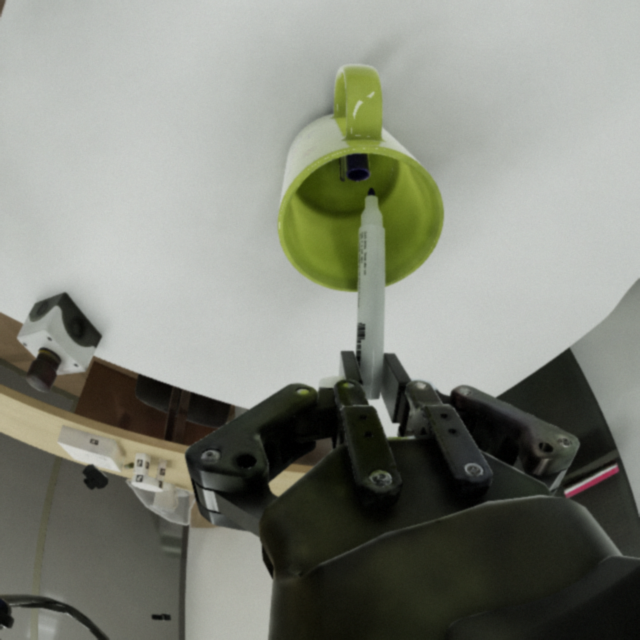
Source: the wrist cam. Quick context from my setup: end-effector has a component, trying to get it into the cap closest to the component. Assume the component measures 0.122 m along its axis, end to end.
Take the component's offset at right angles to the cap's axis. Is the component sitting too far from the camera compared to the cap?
No

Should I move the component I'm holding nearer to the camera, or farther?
I should move it farther.

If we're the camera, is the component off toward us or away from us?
toward us

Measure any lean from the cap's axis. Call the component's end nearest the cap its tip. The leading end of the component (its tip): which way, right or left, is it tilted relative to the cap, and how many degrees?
Right, 4°

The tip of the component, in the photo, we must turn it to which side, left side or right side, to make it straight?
left

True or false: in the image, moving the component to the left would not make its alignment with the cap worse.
True
